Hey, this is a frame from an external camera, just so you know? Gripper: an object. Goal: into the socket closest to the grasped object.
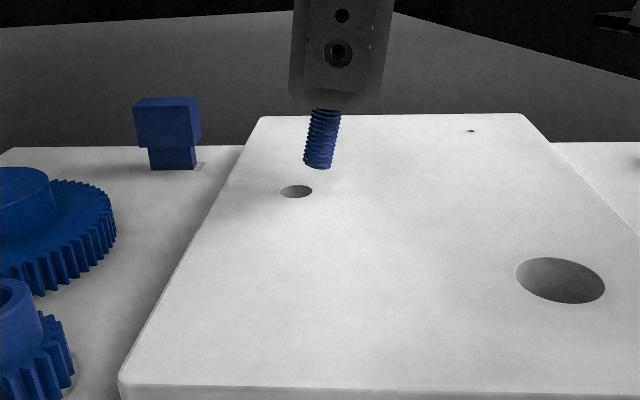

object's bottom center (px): x=316, y=163
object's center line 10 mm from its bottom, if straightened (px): x=315, y=129
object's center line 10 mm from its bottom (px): x=323, y=130
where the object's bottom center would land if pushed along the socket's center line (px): x=317, y=190
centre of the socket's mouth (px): x=296, y=191
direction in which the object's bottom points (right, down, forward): [-0.19, 0.88, 0.44]
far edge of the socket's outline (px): x=296, y=184
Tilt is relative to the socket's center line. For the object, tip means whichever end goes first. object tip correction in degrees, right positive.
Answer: 13
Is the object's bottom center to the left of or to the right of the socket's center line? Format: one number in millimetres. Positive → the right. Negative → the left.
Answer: 6
